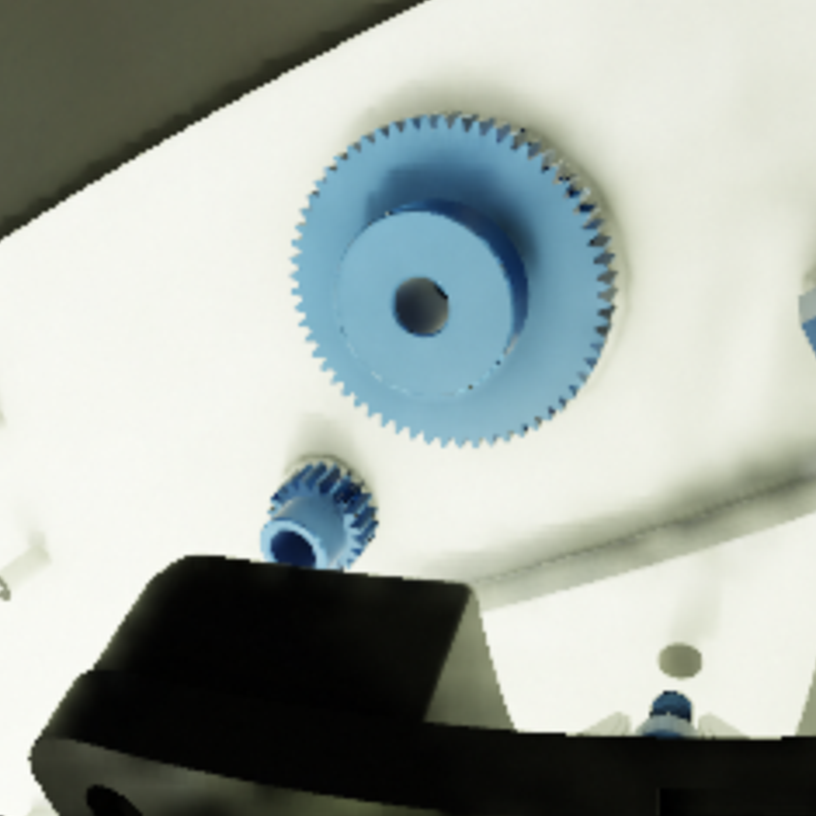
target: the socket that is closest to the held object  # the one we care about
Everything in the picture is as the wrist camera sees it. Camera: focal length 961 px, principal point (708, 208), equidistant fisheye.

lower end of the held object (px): (672, 709)
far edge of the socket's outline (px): (677, 679)
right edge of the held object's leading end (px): (694, 712)
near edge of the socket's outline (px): (682, 644)
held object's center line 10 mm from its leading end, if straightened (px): (666, 742)
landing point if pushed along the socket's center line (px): (677, 675)
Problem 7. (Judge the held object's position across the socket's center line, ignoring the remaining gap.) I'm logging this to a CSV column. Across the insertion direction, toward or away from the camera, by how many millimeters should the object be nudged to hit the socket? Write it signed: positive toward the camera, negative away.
3.6
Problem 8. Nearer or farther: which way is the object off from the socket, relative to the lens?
Farther
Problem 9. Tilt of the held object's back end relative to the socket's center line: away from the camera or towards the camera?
towards
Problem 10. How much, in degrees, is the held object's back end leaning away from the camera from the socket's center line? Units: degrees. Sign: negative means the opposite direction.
-21
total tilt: 21°
